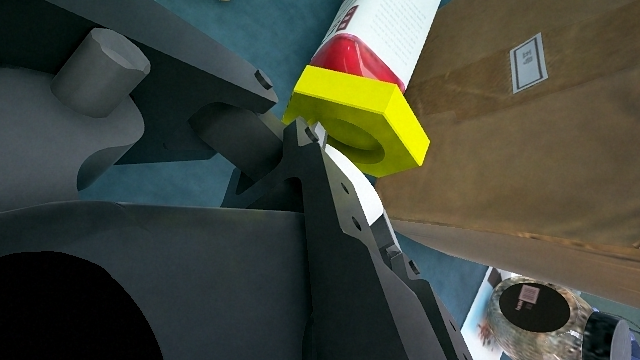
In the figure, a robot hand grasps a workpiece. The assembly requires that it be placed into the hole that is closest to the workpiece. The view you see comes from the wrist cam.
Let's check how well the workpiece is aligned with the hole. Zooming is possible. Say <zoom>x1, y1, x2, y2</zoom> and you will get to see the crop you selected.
<zoom>250, 30, 500, 280</zoom>
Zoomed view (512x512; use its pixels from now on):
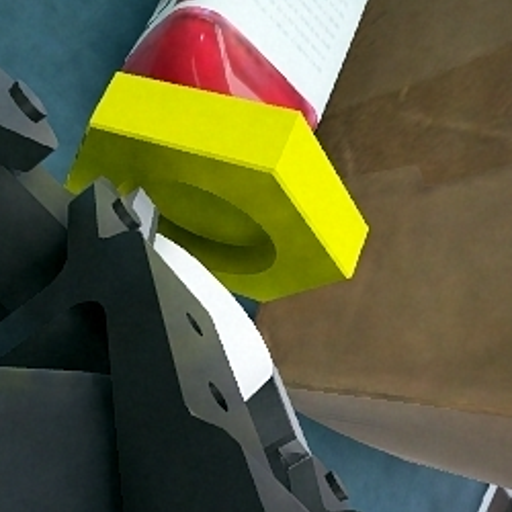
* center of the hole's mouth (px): (192, 231)
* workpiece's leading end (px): (198, 306)
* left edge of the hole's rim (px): (114, 197)
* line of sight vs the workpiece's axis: 74°
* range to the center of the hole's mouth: 12.8 cm
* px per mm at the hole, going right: 4.1
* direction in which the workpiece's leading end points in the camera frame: [0.73, -0.65, 0.20]
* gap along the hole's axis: 21 mm
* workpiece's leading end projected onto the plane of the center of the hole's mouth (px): (233, 225)

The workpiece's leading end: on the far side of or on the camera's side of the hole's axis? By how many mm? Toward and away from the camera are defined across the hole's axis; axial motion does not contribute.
11 mm to the camera's side

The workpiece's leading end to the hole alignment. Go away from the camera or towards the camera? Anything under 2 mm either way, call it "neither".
away

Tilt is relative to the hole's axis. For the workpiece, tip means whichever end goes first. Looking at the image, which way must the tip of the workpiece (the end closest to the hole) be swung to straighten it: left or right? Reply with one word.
left

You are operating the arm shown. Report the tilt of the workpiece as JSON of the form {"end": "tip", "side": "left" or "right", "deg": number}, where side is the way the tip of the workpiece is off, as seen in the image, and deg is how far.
{"end": "tip", "side": "right", "deg": 23}
